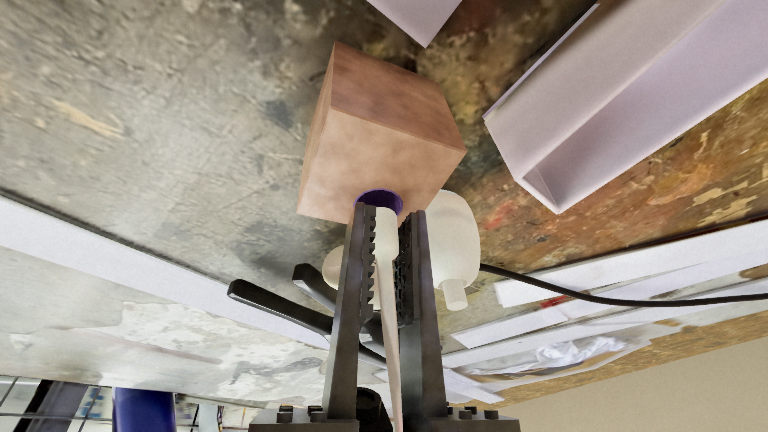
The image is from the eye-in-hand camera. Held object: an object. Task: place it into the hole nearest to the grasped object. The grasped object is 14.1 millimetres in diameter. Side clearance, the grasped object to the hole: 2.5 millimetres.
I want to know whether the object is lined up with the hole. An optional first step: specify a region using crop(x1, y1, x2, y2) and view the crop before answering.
crop(310, 160, 520, 370)
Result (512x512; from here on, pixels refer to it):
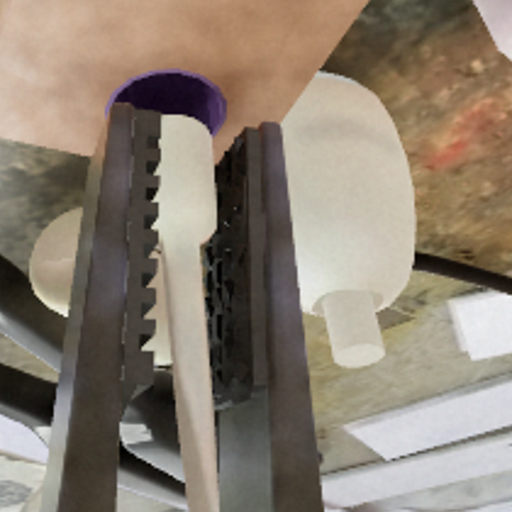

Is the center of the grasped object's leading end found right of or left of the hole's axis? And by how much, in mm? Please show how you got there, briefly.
Leading end at (169, 144), hole at (166, 114)
Gap along the axis ≈ 5.2 mm
Pushed straight in, it lands at (167, 122)
Its miss has a component of 0.7 px right
Scale that way ≈ 5.79 px/mm
Offset = 0.7 / 5.79 = 0.1 mm
=> 0.1 mm right

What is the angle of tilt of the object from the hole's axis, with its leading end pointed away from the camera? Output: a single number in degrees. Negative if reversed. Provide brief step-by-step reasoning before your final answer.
If it were straight, the object would be seen about 48° from end-on
It's seen about 47° from end-on
Its rear end leans 48 - 47 = 1° towards the camera, so its leading end points away from the camera
=> 1

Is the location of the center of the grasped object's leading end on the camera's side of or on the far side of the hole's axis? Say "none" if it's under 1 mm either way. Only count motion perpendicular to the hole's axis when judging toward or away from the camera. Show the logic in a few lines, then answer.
Leading end at (169, 144), hole at (166, 114)
Gap along the axis ≈ 5.2 mm
Pushed straight in, it lands at (167, 122)
Its miss has a component of 7.8 px away from the camera
Scale that way ≈ 4.02 px/mm
Offset = 7.8 / 4.02 = 1.9 mm
=> far side
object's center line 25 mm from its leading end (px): (180, 268)
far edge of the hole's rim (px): (169, 151)
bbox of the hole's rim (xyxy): [110, 73, 222, 151]
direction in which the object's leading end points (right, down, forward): [-0.08, -0.72, 0.68]
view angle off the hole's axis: 46 degrees
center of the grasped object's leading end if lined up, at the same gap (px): (168, 136)
